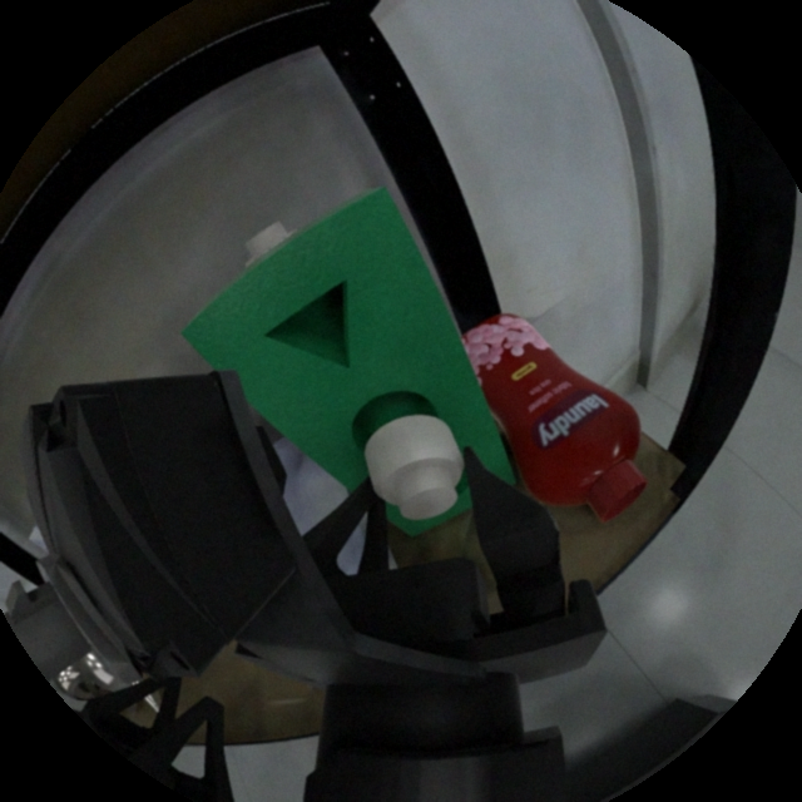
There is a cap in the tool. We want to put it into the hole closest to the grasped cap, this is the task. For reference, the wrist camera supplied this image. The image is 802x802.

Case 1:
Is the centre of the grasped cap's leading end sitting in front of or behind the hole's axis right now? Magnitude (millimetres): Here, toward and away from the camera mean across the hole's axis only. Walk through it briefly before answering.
Leading end at (409, 448), hole at (396, 428)
Gap along the axis ≈ 11.9 mm
Pushed straight in, it lands at (403, 432)
Its miss has a component of 6.7 px away from the viewer
Scale that way ≈ 1.35 px/mm
Offset = 6.7 / 1.35 = 5.0 mm
So: behind, 5.0 mm
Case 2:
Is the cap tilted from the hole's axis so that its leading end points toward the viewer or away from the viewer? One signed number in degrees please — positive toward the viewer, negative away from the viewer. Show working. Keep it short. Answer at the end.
If it were straight, the cap would be seen about 49° from end-on
It's seen about 53° from end-on
Its rear end leans 53 - 49 = 4° away from the viewer, so its leading end points toward the viewer
So: 4
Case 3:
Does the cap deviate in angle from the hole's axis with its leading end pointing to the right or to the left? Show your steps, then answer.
Leading end at (409, 448)
30 mm back along its center line: (426, 498)
If it were straight, that would be at (428, 496)
The difference has a component of 2.0 px to the left
At about 2.27 px/mm, that's 2.0 / 2.27 = 0.9 mm
Its rear end leans asin(0.9 / 30) = 2° that way, so its leading end points to the right
So: right
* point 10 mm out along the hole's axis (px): (401, 441)
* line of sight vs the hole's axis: 45°
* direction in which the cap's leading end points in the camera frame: [-0.24, -0.65, 0.72]
